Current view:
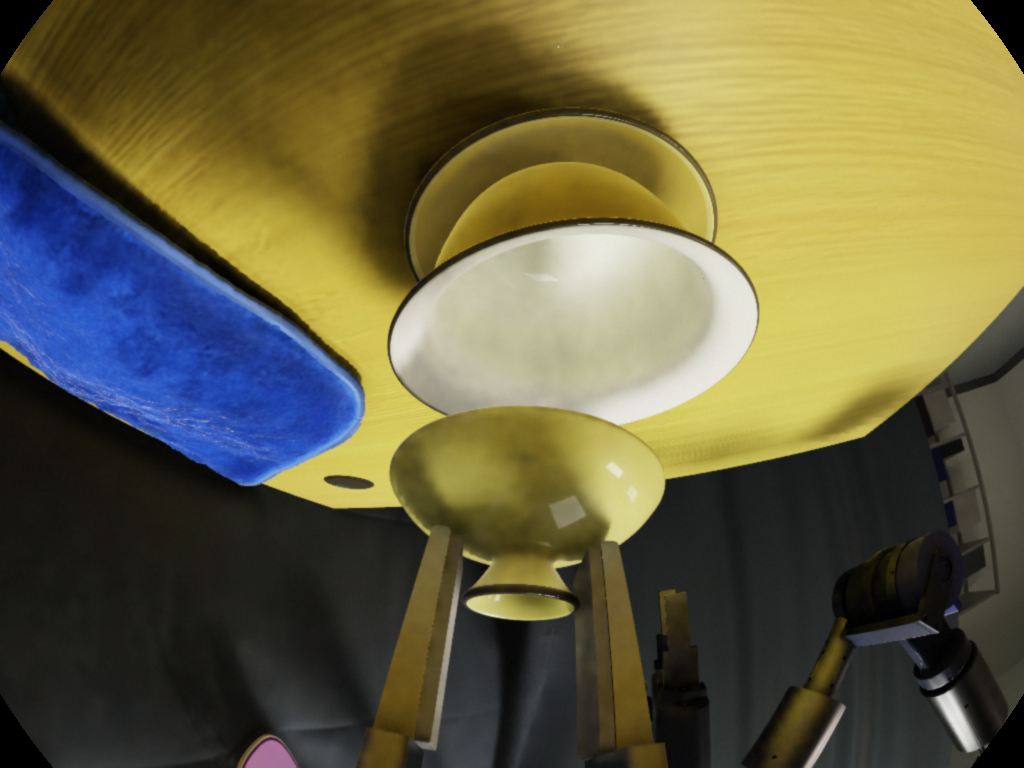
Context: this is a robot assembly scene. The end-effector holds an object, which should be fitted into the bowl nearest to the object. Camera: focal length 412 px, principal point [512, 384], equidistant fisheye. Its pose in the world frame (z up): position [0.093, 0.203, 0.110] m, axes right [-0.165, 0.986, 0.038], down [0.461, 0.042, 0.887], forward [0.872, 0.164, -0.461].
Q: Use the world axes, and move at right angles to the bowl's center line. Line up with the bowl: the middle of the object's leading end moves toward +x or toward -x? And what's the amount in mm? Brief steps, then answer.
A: Move to the right ≈ 16.0 mm, along [-0.28, 0.96, 0.00]
Move further from the camera ≈ -24.5 mm, along [0.96, 0.28, 0.00]
x: 16.0 × -0.28 + -24.5 × 0.96 = -28.0 mm
Final answer: -x, 28.0 mm
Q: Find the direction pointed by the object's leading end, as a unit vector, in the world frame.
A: [0.29, 0.15, -0.95]
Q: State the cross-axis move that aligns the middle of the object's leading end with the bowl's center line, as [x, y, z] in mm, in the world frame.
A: [-27.9, 8.6, 0.0]
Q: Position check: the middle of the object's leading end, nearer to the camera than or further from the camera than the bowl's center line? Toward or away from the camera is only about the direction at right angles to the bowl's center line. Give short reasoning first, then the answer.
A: Leading end at [526, 496], bowl at [577, 365]
Gap along the axis ≈ 25.7 mm
Pushed straight in, it lands at [522, 411]
Its miss has a component of 40.1 px further from the camera
Scale that way ≈ 1.64 px/mm
Offset = 40.1 / 1.64 = 24.5 mm
Final answer: Further
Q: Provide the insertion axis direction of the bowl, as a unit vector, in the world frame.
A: [0.00, 0.00, -1.00]
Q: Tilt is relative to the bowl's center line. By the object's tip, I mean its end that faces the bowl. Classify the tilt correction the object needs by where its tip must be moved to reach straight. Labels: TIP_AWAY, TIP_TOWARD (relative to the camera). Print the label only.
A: TIP_TOWARD
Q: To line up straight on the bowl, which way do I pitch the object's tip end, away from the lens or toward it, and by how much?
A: Toward the lens, 18°
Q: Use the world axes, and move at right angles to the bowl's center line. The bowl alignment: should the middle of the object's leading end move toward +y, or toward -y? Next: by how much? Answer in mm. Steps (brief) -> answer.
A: Move to the right ≈ 16.0 mm, along [-0.28, 0.96, 0.00]
Move further from the camera ≈ -24.5 mm, along [0.96, 0.28, 0.00]
y: 16.0 × 0.96 + -24.5 × 0.28 = 8.5 mm
Final answer: +y, 8.5 mm
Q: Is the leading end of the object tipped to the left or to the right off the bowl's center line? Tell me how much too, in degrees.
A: Right, 4 deg
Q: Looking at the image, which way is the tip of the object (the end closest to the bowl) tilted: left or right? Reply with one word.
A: right
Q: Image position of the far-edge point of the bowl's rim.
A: [574, 429]
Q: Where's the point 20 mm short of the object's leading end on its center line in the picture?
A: [522, 563]
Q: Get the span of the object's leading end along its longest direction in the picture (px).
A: 273 px
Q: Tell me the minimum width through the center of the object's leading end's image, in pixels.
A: 144 px
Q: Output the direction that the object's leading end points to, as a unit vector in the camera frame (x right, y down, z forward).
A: [0.06, -0.70, 0.71]
